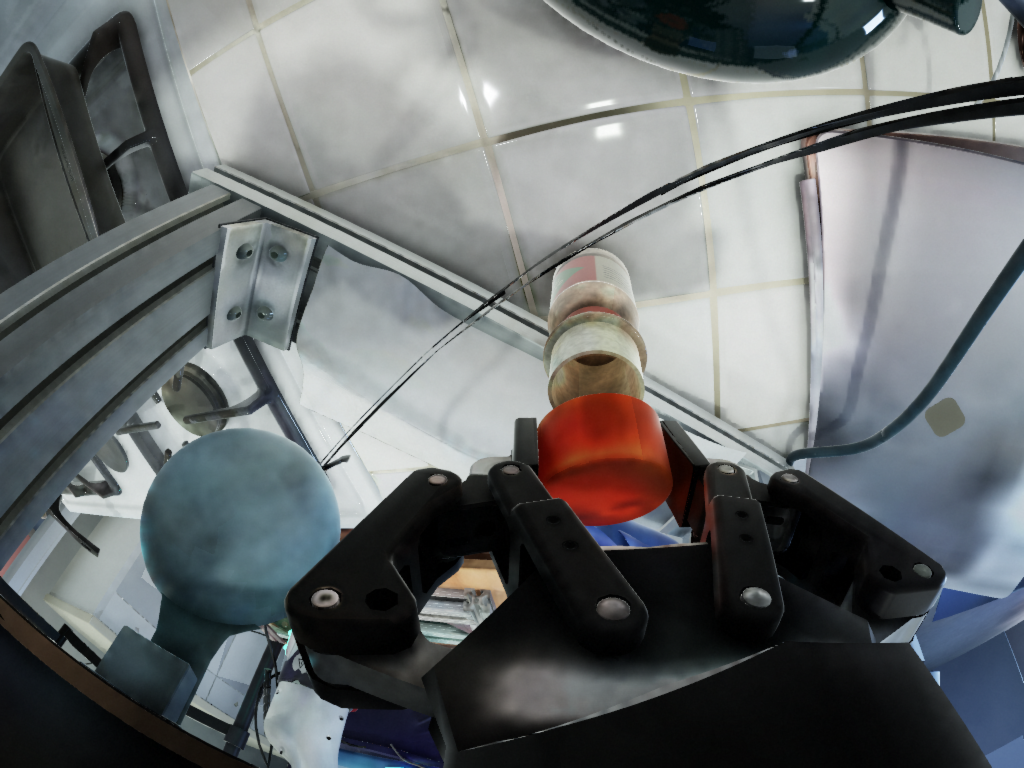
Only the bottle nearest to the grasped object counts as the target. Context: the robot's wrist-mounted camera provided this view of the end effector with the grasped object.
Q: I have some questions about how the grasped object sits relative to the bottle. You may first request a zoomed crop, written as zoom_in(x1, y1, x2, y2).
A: zoom_in(460, 290, 690, 520)
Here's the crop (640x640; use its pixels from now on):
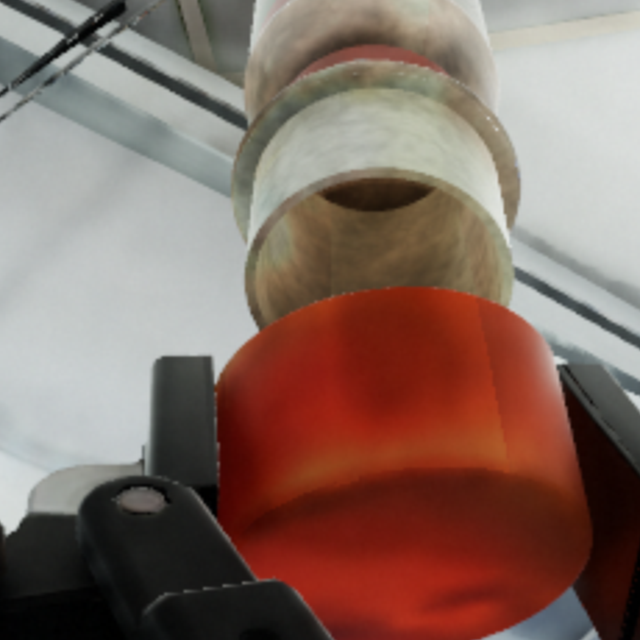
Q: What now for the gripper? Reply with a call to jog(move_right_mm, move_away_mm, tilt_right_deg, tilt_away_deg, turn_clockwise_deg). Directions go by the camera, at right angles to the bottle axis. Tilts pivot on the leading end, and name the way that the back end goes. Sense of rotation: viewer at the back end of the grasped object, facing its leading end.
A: jog(-0.3, 1.8, -5, -13, 0)
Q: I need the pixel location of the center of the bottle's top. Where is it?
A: (379, 284)
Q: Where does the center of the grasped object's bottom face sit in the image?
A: (384, 401)
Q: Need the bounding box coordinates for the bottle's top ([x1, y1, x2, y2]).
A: [243, 167, 513, 389]
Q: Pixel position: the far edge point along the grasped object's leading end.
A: (383, 495)
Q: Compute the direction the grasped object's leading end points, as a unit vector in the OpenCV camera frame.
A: [0.01, -0.73, 0.68]
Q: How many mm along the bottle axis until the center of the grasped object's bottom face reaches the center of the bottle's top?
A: 27.2 mm
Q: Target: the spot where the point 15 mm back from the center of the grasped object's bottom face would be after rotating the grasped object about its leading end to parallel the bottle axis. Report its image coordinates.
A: (386, 486)
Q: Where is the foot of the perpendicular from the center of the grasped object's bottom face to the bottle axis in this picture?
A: (382, 412)
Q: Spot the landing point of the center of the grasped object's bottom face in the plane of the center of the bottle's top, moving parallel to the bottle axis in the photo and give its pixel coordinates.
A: (380, 274)
